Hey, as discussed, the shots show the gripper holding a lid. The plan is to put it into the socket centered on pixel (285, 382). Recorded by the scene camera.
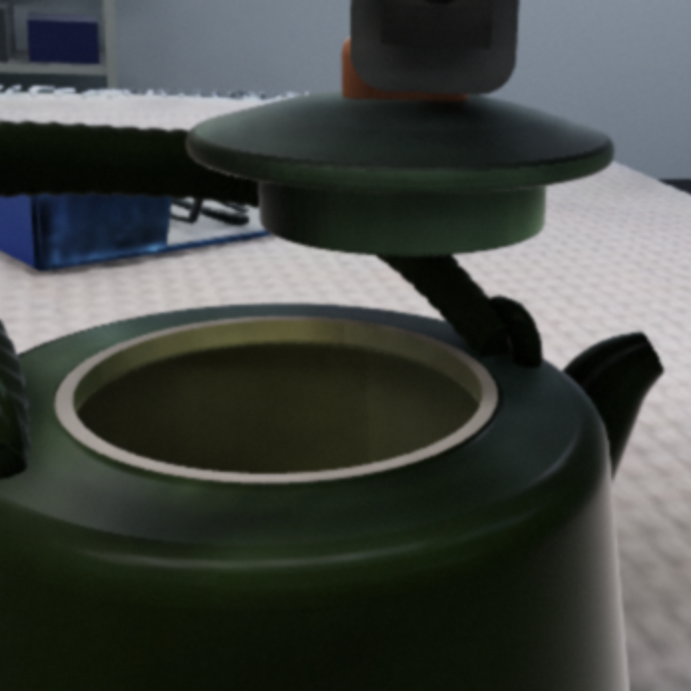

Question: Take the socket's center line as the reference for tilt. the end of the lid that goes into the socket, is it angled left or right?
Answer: right
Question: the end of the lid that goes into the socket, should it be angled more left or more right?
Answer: left
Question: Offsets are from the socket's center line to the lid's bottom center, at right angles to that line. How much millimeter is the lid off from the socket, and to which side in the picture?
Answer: 16 mm to the right
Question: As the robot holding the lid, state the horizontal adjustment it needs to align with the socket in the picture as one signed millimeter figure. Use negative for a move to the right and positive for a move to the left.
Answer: +16 mm
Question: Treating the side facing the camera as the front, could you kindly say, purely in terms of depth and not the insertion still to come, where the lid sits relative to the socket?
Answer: Behind it
